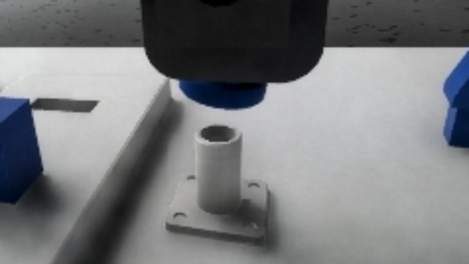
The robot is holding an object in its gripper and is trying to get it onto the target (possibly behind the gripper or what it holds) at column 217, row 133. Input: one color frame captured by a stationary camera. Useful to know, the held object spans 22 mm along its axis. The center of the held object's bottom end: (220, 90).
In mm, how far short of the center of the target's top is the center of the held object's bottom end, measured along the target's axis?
10.1 mm

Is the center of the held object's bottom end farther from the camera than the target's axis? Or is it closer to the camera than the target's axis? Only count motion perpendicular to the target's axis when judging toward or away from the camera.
Closer

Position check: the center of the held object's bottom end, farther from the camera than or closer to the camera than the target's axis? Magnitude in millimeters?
Closer, 3.9 mm

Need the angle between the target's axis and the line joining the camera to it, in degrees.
61.1 degrees

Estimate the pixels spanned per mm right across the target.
5.7

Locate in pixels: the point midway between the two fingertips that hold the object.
(237, 1)

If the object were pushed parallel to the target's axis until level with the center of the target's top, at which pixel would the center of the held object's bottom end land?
(220, 144)

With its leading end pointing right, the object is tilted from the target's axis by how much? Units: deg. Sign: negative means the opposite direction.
-9.2

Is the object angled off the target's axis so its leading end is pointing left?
Yes

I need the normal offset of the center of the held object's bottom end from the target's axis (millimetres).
3.9 mm
